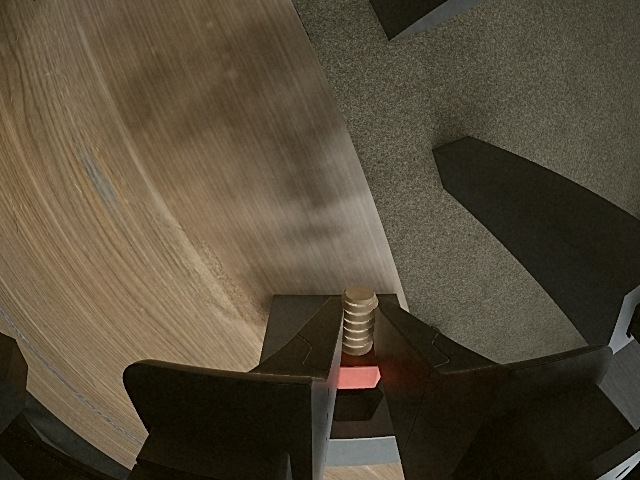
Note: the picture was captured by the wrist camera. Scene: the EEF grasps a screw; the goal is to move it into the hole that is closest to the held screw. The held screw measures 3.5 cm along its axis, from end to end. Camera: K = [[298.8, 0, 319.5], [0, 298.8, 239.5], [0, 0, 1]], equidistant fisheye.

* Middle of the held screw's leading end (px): (353, 366)
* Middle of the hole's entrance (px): (351, 395)
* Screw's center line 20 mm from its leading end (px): (357, 328)
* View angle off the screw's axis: 44 degrees
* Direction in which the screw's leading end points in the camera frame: [-0.01, 0.93, 0.37]
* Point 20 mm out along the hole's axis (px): (354, 370)
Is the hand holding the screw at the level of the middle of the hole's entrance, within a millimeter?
No
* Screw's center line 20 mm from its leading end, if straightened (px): (356, 332)
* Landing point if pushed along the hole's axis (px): (349, 399)
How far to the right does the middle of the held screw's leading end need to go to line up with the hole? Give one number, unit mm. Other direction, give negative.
0.5
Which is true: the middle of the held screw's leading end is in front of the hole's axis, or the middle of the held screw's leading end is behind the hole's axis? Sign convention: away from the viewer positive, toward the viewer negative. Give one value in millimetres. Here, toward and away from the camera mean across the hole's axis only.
-2.2
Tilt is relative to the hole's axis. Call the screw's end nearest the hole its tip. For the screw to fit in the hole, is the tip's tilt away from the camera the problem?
No
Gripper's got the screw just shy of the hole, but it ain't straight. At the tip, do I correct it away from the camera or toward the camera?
Away
